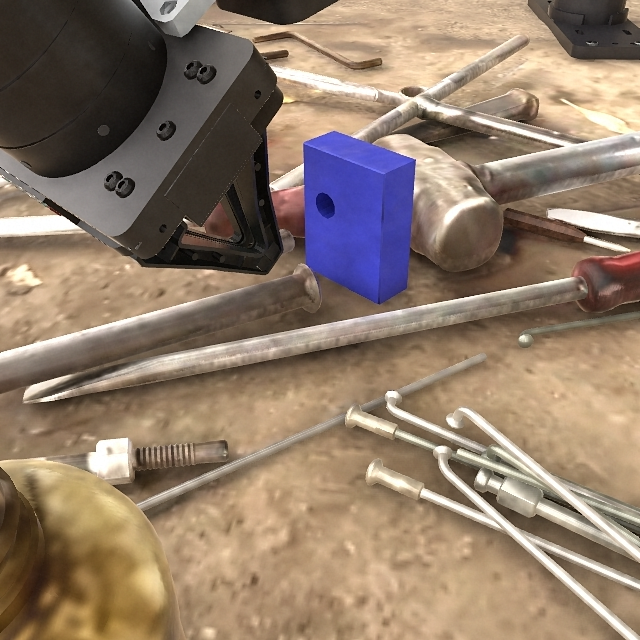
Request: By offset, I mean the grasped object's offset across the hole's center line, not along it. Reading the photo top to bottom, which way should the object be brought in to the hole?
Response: Toward the top
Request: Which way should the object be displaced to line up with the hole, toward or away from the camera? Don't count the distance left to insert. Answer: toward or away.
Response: toward
